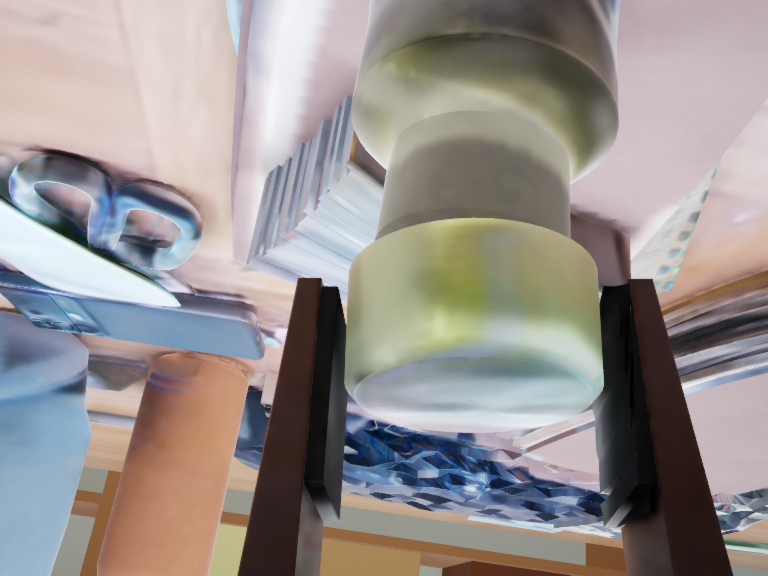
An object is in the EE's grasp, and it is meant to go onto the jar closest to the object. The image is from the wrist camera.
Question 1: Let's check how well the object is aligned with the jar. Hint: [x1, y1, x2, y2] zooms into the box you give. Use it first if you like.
[260, 30, 670, 440]
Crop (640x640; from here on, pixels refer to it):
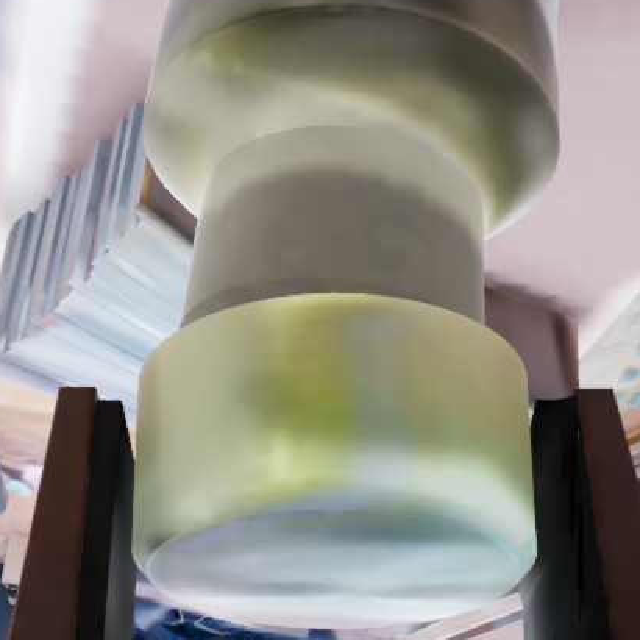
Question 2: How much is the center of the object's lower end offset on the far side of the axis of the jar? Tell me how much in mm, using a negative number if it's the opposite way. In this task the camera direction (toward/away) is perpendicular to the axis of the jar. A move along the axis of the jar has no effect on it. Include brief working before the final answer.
Leading end at [329, 397], jar at [328, 357]
Gap along the axis ≈ 6.9 mm
Pushed straight on, it lands at [333, 347]
Its miss has a component of 10.1 px toward the camera
Scale that way ≈ 3.72 px/mm
Offset = 10.1 / 3.72 = 2.7 mm
So: -2.7
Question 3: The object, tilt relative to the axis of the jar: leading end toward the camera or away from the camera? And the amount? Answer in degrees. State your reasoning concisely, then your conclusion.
Leading end at [329, 397]
20 mm back along its center line: [332, 553]
If it were straight, that would be at [316, 553]
The difference has a component of 0.7 px toward the camera
At about 2.71 px/mm, that's 0.7 / 2.71 = 0.3 mm
Its back end leans asin(0.3 / 20) = 1° that way, so its leading end points away from the camera
So: 1° away
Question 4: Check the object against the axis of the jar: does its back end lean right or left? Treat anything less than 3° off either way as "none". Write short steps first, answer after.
Leading end at [329, 397]
20 mm back along its center line: [332, 553]
If it were straight, that would be at [316, 553]
The difference has a component of 15.9 px right
At about 8.78 px/mm, that's 15.9 / 8.78 = 1.8 mm
Its back end leans asin(1.8 / 20) = 5° that way, so its leading end points left
So: Right
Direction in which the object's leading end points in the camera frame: [0.03, -0.90, 0.44]
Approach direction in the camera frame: [0.12, -0.90, 0.42]
